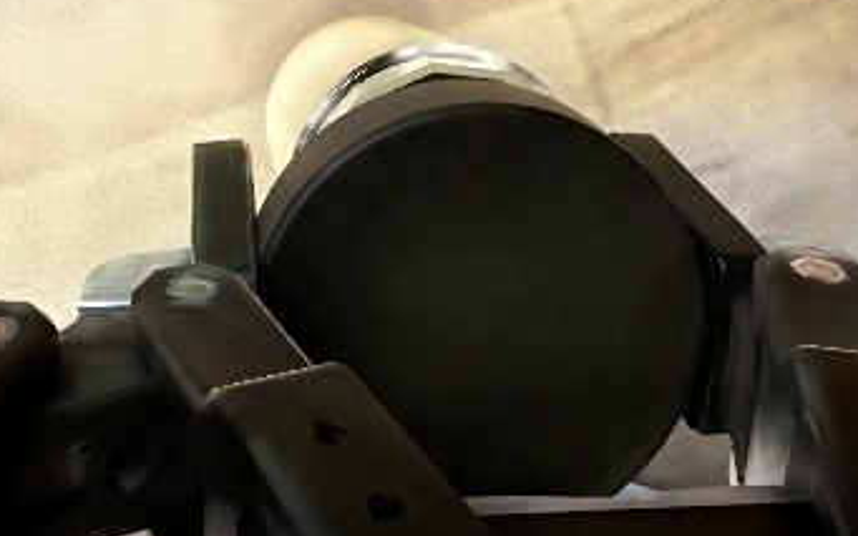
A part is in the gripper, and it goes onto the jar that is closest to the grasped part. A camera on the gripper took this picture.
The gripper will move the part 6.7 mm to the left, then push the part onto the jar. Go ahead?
No. That move goes the wrong way. Swing the part's back end 5.1° toward the top of the picture, pivoting on its leading end. Shift the part 6.7 mm to the right. Then guide it straight on.
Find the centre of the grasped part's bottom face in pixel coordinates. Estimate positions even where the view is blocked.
(455, 288)
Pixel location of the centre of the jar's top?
(453, 210)
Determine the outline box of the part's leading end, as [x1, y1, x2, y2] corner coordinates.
[241, 77, 665, 489]
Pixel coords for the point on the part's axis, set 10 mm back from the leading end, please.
(474, 322)
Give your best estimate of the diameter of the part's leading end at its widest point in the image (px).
430 px
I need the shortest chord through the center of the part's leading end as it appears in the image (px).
405 px
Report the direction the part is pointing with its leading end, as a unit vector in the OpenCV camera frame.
[-0.05, -0.13, 0.99]
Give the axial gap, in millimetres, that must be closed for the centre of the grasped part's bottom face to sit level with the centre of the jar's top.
37.5 mm
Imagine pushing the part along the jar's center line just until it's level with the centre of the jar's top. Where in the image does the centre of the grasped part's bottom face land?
(407, 214)
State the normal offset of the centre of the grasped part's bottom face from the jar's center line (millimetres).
6.7 mm
